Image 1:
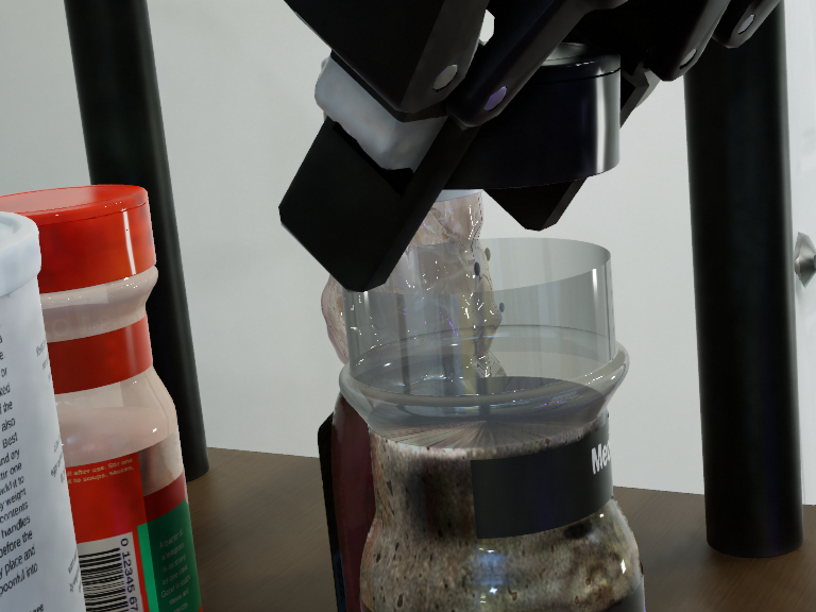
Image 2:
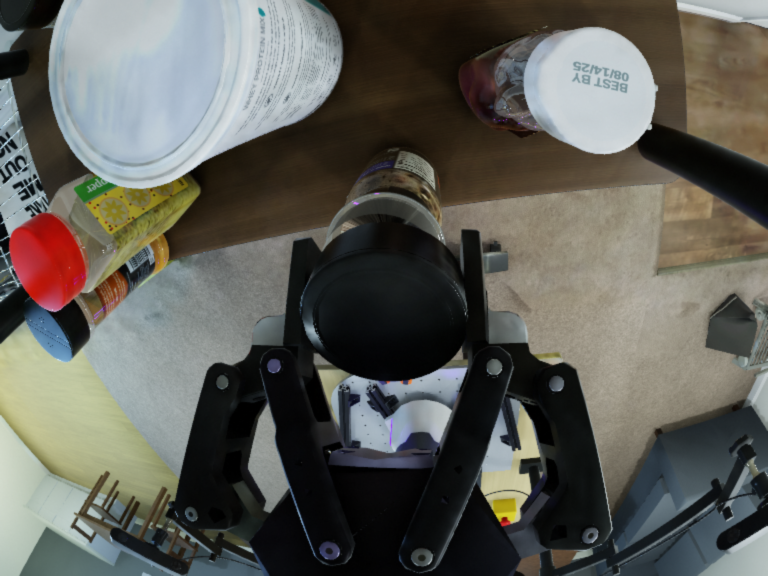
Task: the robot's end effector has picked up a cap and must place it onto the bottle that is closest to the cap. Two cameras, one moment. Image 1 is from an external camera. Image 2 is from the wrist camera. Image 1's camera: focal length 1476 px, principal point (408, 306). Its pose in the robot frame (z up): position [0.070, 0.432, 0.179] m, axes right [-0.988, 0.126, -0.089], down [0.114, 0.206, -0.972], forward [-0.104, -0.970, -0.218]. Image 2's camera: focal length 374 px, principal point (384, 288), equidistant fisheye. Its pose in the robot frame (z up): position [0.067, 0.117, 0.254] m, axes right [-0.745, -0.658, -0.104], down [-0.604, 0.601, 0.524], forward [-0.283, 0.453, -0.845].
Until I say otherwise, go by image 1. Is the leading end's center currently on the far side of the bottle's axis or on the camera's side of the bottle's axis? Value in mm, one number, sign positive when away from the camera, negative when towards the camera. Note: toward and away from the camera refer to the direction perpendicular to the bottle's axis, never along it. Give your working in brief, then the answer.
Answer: Image 1: leading end at (471, 163), bottle at (482, 357)
Image 2: leading end at (387, 290), bottle at (384, 252)
Let g be the gap along the axis, d the offset away from image 1's camera, and s the offset to the right in image 1
s ≈ 0.9 mm
In image 1 it looks 34.5 mm out along the axis: 0.97 g + 0.26 d = 34.5
In image 2 it looks 12.4 mm out along the axis: 0.45 g - 0.69 d + 0.56 s = 12.4
Solving: g = 34.2 mm, d = 5.1 mm
So: 5.1
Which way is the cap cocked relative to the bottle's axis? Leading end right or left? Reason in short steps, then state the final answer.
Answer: Leading end at (471, 163)
10 mm back along its center line: (470, 106)
If it were straight, that would be at (467, 106)
The difference has a component of 3.4 px right
At about 5.7 px/mm, that's 3.4 / 5.7 = 0.6 mm
Its back end leans asin(0.6 / 10) = 3° that way, so its leading end points left
So: Left
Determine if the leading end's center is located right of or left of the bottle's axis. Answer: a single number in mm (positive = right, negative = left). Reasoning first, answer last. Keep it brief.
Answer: Leading end at (471, 163), bottle at (482, 357)
Gap along the axis ≈ 34.3 mm
Pushed straight on, it lands at (486, 350)
Its miss has a component of 5.1 px right
Scale that way ≈ 5.54 px/mm
Offset = 5.1 / 5.54 = 0.9 mm
So: 0.9
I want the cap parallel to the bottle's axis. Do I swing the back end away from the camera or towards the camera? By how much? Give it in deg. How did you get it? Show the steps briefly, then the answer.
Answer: Leading end at (471, 163)
10 mm back along its center line: (470, 106)
If it were straight, that would be at (467, 106)
The difference has a component of 0.2 px towards the camera
At about 0.52 px/mm, that's 0.2 / 0.52 = 0.4 mm
Its back end leans asin(0.4 / 10) = 2° that way, so its leading end points away from the camera
So: Away, 2°
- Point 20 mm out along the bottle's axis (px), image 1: (473, 248)
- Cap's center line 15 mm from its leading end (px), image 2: (383, 318)
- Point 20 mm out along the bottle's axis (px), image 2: (379, 275)
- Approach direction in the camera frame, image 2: [0.10, -0.52, 0.85]
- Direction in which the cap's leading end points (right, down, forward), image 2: [0.10, -0.58, 0.81]
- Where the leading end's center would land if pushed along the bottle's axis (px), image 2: (395, 247)
